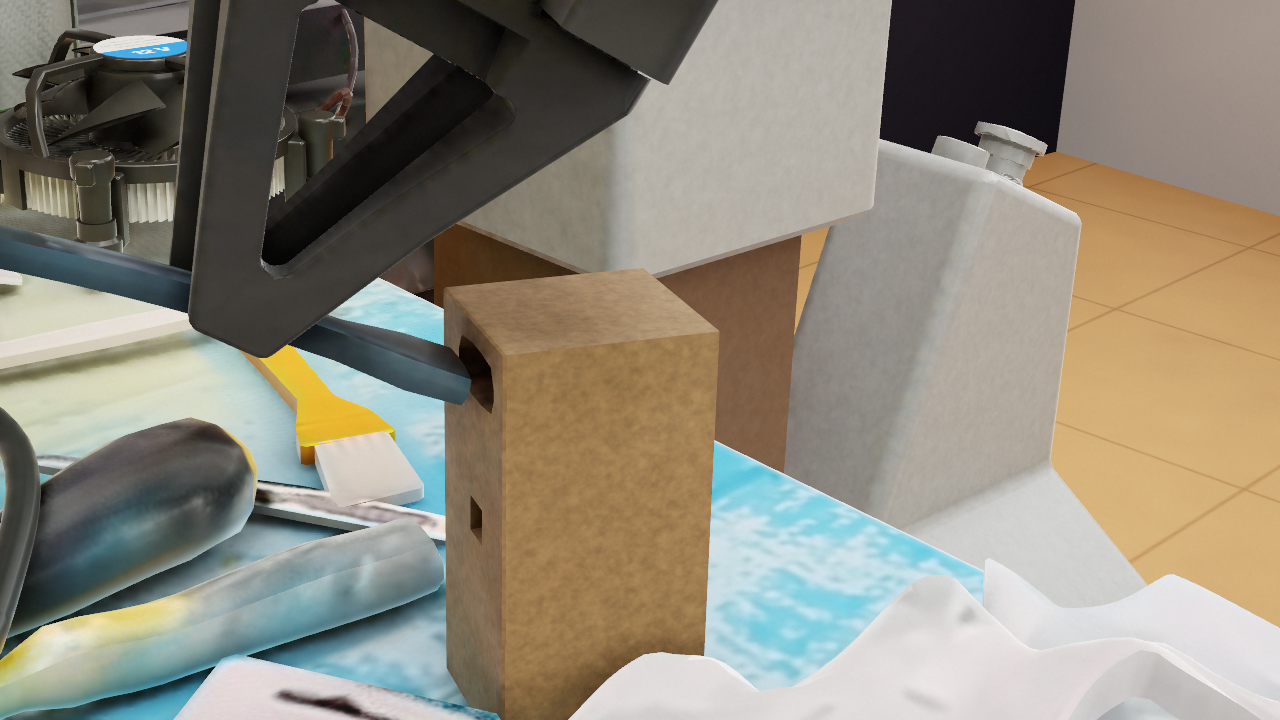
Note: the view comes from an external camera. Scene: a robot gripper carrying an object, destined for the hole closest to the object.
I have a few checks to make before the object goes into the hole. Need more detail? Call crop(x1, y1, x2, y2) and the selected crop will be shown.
crop(150, 160, 650, 660)
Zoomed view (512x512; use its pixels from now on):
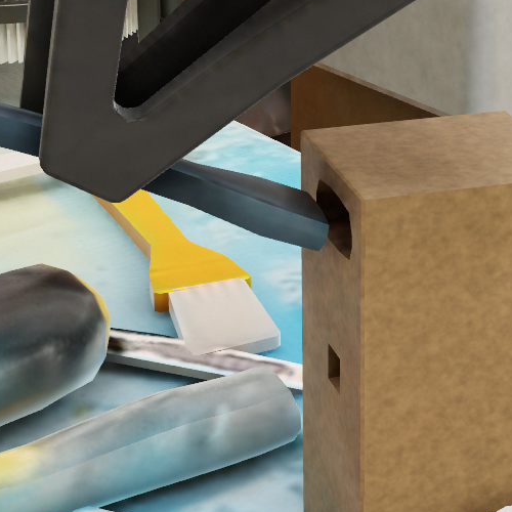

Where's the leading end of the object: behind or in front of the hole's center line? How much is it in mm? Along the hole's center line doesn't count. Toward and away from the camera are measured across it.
0.4 mm in front

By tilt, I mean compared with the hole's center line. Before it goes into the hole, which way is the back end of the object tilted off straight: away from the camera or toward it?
The back end is tilted 4° toward the camera.

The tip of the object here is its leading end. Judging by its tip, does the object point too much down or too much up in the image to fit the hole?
down

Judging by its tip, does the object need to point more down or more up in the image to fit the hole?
up

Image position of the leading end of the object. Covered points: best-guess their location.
(314, 221)

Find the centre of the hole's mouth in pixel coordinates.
(333, 218)

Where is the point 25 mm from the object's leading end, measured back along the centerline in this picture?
(174, 183)

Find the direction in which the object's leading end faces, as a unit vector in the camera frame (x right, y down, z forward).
[0.88, 0.25, 0.40]

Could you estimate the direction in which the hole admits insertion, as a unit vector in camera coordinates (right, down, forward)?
[0.93, -0.11, 0.35]

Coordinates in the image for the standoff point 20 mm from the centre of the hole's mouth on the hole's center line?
(218, 231)

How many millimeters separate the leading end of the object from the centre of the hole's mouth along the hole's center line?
3.5 mm

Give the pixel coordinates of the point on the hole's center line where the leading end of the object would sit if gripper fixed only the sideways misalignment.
(314, 220)

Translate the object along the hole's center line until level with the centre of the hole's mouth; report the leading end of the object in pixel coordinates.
(334, 219)
